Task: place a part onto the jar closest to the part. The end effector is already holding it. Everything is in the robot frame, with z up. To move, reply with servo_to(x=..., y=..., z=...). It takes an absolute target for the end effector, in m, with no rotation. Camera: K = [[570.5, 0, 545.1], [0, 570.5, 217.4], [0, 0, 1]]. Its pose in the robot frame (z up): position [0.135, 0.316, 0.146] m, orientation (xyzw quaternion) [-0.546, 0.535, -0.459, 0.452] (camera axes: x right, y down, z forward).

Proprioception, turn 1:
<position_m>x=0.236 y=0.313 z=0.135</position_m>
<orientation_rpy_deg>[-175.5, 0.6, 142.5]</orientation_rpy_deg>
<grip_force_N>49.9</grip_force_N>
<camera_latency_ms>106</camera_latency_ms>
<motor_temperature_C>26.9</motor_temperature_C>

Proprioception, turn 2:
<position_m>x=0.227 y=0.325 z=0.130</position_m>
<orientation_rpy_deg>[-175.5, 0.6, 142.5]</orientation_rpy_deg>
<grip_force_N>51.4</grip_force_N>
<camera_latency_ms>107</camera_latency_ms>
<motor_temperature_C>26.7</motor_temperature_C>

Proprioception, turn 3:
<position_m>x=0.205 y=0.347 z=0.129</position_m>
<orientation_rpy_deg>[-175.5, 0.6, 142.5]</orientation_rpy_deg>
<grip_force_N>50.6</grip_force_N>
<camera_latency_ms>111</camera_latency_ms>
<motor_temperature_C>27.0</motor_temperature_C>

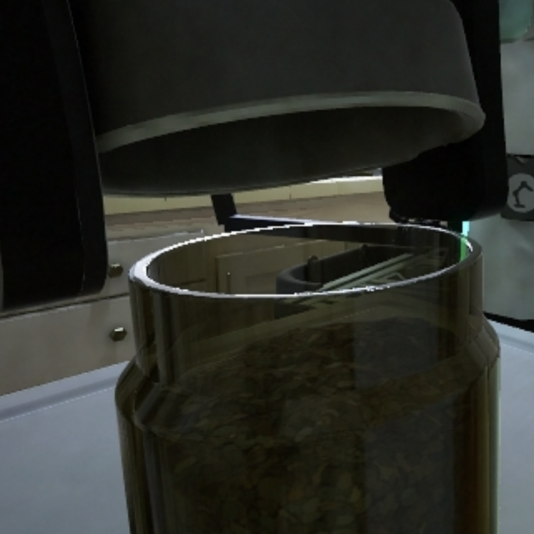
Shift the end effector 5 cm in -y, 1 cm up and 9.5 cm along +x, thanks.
servo_to(x=0.300, y=0.297, z=0.139)

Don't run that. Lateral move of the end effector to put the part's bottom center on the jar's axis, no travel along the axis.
servo_to(x=0.206, y=0.345, z=0.129)

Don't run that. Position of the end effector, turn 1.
x=0.236 y=0.313 z=0.135

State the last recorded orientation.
[-175.5, 0.6, 142.5]
